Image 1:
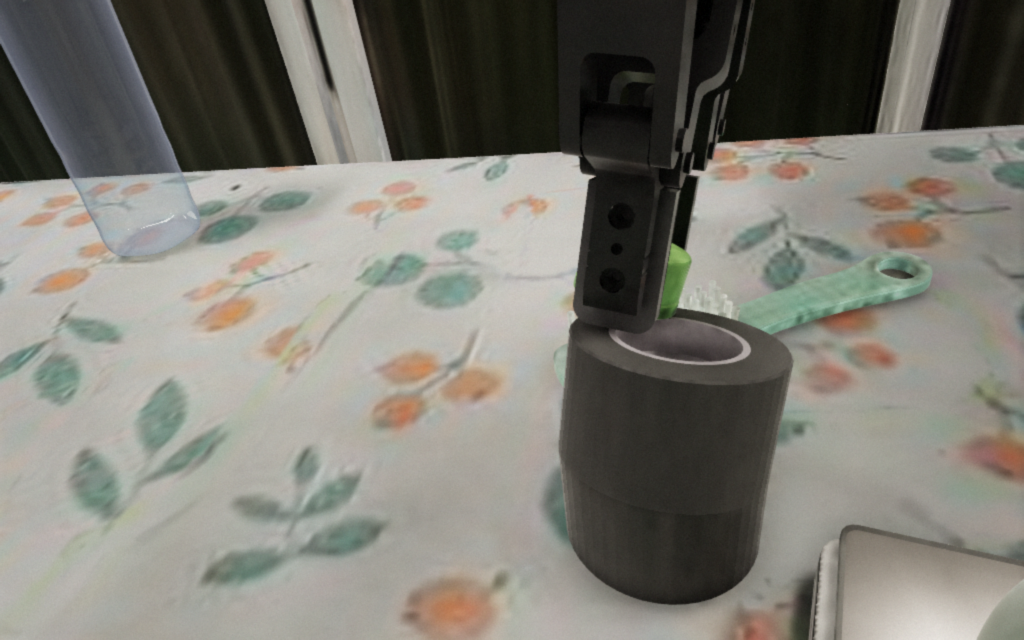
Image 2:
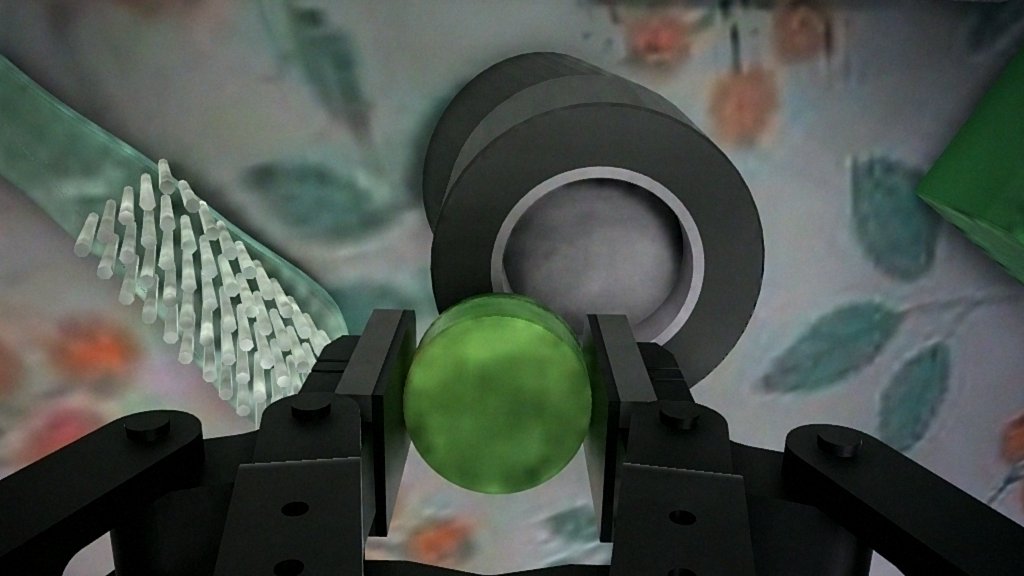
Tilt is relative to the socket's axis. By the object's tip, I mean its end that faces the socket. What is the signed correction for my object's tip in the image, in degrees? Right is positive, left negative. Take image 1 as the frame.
10°

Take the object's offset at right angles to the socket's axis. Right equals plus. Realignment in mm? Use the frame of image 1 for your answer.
16.0 mm

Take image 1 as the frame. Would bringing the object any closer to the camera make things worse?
No
